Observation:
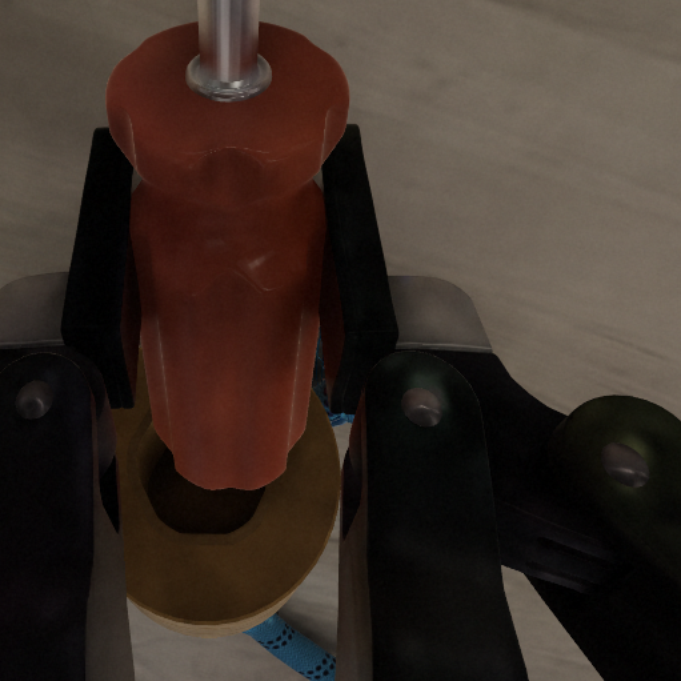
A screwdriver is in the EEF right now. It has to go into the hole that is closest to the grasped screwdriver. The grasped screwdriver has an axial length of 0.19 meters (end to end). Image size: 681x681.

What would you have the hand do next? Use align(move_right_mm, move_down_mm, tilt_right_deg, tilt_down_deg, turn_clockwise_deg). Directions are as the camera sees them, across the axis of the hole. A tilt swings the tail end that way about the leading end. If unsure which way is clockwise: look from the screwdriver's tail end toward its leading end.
align(-5.3, 0.8, 0, 11, 0)
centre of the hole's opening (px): (204, 458)
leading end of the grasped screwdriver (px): (229, 424)
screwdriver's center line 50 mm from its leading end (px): (228, 261)
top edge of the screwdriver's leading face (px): (226, 363)
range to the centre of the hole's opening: 17.2 cm
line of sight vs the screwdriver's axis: 27°
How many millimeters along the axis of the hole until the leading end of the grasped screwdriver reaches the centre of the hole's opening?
Unclear when looking along the axis: roughly 18 to 36 mm. A look from the side would settle it.
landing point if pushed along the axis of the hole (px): (227, 455)
